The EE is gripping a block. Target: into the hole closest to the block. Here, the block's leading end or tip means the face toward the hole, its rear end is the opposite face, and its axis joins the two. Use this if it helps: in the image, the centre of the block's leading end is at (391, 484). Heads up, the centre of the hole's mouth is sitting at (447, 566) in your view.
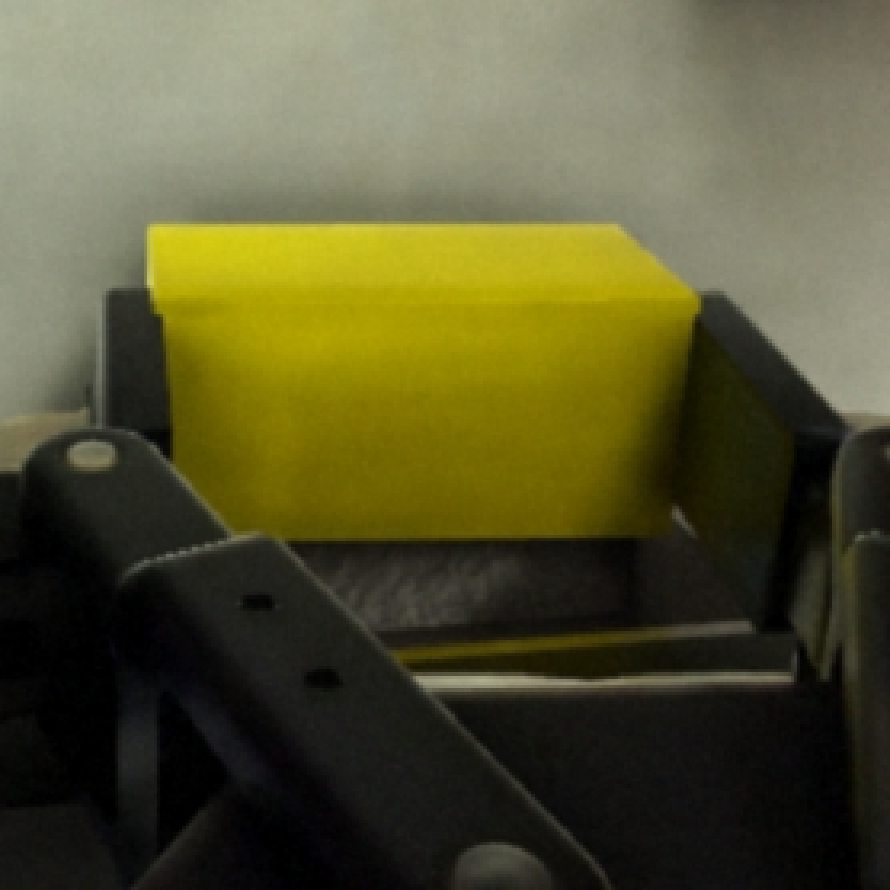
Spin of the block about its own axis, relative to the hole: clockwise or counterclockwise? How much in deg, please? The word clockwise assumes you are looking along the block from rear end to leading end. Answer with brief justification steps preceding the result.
Across its leading end, its midline runs from (149, 487) to (630, 481)
Matched to the hole, that would run from (151, 500) to (619, 469)
So it's rolled about 7° clockwise
Final answer: 7° clockwise
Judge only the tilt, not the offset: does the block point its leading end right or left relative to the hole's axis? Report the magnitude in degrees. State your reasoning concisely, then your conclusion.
Leading end at (391, 484)
20 mm back along its center line: (401, 331)
If it were straight, that would be at (399, 329)
The difference has a component of 1.9 px right
At about 8.52 px/mm, that's 1.9 / 8.52 = 0.2 mm
Its rear end leans asin(0.2 / 20) = 1° that way, so its leading end points left
Final answer: 1° left
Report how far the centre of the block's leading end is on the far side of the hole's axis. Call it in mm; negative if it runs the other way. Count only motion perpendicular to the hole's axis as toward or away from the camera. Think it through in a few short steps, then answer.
Leading end at (391, 484), hole at (447, 566)
Gap along the axis ≈ 3.8 mm
Pushed straight in, it lands at (390, 512)
Its miss has a component of 49.0 px away from the camera
Scale that way ≈ 3.73 px/mm
Offset = 49.0 / 3.73 = 13.1 mm
Final answer: 13.1
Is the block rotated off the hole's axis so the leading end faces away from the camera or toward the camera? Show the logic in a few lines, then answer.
Leading end at (391, 484)
20 mm back along its center line: (401, 331)
If it were straight, that would be at (399, 329)
The difference has a component of 1.8 px toward the camera
At about 2.63 px/mm, that's 1.8 / 2.63 = 0.7 mm
Its rear end leans asin(0.7 / 20) = 2° that way, so its leading end points away from the camera
Final answer: away
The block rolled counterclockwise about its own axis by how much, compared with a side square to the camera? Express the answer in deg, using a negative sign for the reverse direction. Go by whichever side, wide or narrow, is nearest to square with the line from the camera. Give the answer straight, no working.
12
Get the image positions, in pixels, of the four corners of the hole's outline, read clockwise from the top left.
(150, 521), (642, 488), (783, 617), (196, 666)
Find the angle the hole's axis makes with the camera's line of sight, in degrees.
63
